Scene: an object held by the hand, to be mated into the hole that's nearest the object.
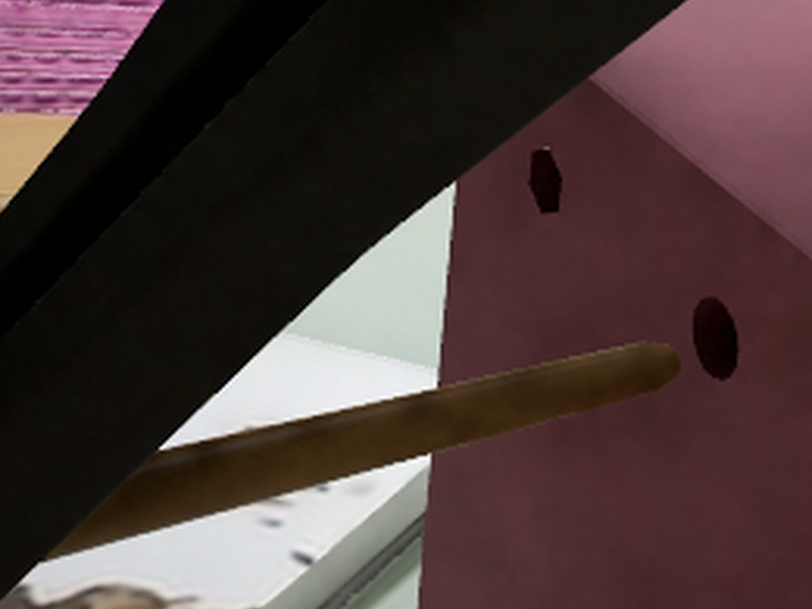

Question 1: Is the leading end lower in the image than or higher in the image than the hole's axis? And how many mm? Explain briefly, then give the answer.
Leading end at (671, 361), hole at (715, 338)
Gap along the axis ≈ 5.1 mm
Pushed straight in, it lands at (726, 349)
Its miss has a component of 12.9 px down in the image
Scale that way ≈ 12.33 px/mm
Offset = 12.9 / 12.33 = 1.0 mm
=> 1.0 mm lower
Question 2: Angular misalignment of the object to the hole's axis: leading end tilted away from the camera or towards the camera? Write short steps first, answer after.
Leading end at (671, 361)
30 mm back along its center line: (282, 458)
If it were straight, that would be at (284, 445)
The difference has a component of 3.9 px away from the camera
At about 4.81 px/mm, that's 3.9 / 4.81 = 0.8 mm
Its tail end leans asin(0.8 / 30) = 2° that way, so its leading end points towards the camera
=> towards
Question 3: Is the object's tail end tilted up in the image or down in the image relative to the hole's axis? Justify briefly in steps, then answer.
Leading end at (671, 361)
30 mm back along its center line: (282, 458)
If it were straight, that would be at (284, 445)
The difference has a component of 12.2 px down in the image
At about 14.81 px/mm, that's 12.2 / 14.81 = 0.8 mm
Its tail end leans asin(0.8 / 30) = 2° that way, so its leading end points up in the image
=> down
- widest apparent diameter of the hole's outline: 84 px
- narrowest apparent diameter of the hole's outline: 43 px
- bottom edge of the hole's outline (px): (723, 380)
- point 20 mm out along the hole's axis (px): (483, 387)
